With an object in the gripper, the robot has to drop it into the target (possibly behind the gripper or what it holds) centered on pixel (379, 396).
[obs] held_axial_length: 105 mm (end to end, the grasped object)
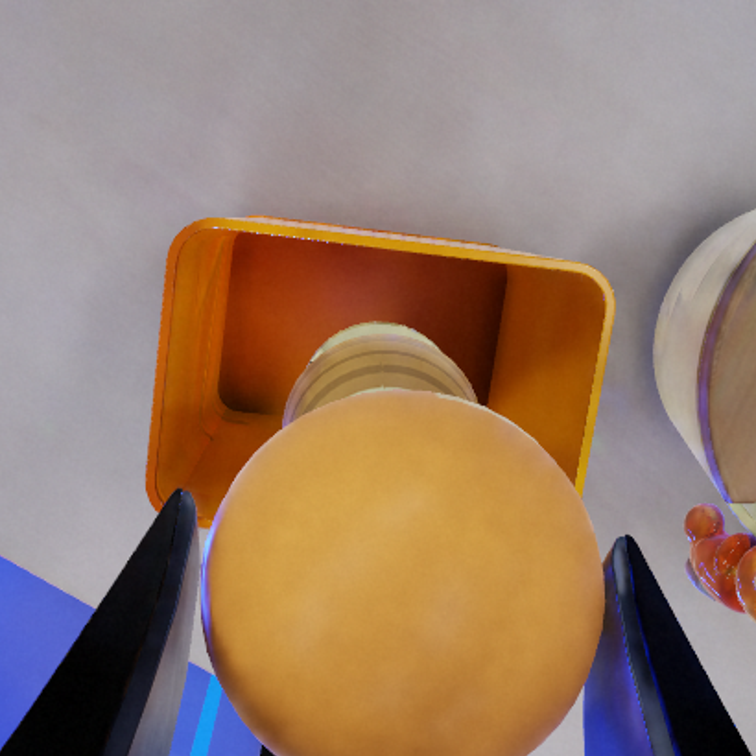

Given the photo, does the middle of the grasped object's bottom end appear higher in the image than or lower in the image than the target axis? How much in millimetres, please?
0 mm
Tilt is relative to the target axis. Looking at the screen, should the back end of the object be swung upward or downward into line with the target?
upward
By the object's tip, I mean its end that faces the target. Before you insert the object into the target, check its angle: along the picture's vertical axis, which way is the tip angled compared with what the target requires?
Up
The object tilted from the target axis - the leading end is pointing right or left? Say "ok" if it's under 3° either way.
ok
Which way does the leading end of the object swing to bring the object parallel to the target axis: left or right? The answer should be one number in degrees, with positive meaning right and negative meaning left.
-1
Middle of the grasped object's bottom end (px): (378, 399)
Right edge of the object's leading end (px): (457, 398)
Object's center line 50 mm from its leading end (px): (389, 489)
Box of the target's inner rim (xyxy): [151, 221, 610, 555]
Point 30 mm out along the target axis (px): (387, 427)
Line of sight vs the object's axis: 15°
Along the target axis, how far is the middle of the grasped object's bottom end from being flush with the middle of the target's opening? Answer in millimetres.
Hard to tell when looking along the axis: probably 0 to 9 mm. A side view would help.
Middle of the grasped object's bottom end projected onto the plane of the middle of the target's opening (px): (378, 397)
